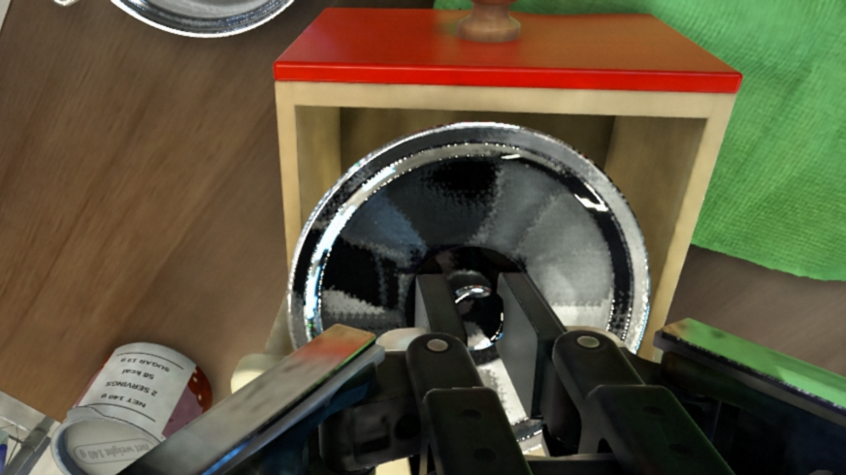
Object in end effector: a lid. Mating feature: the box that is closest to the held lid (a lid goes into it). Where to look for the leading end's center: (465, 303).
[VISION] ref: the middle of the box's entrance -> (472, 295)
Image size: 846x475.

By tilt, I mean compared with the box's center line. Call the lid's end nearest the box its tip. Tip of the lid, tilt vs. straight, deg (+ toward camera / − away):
-14.8°

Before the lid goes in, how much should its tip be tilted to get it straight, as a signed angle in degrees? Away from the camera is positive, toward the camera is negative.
-14.8°

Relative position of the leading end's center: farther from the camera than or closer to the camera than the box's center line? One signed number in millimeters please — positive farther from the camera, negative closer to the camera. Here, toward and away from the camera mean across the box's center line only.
-7.1

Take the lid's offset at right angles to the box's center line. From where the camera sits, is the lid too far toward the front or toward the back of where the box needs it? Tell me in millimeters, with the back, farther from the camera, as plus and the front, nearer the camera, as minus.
-7.1 mm

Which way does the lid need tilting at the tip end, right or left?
Right

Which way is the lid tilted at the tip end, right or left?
Left

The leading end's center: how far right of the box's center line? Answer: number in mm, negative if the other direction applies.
-2.0

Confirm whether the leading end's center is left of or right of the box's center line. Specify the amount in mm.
2.0 mm left

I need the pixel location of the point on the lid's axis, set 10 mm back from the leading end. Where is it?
(472, 316)

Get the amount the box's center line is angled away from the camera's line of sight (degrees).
34.2

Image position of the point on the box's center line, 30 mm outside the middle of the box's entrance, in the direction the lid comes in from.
(475, 360)

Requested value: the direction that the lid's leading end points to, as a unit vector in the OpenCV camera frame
[0.00, -0.30, 0.96]

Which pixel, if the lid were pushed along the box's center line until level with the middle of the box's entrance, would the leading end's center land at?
(464, 276)

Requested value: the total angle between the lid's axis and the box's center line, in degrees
17.6
